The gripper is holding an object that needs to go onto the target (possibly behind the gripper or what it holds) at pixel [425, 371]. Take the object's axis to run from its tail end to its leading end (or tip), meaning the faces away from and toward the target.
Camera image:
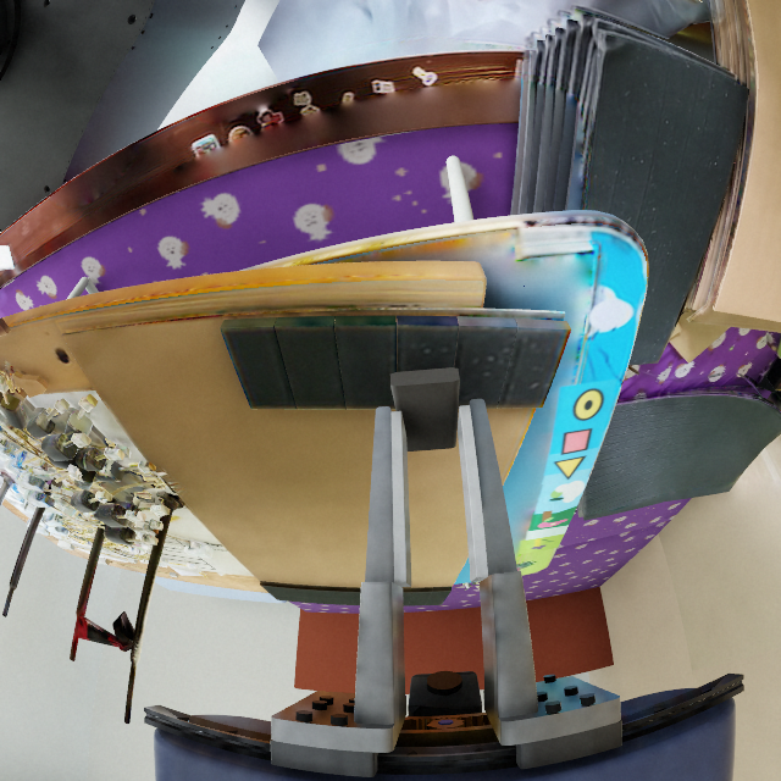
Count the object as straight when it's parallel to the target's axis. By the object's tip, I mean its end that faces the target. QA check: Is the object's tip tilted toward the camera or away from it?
The tip is tilted 10° toward the camera.
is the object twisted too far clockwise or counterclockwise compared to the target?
counterclockwise
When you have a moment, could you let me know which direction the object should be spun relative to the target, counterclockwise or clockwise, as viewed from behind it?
Clockwise
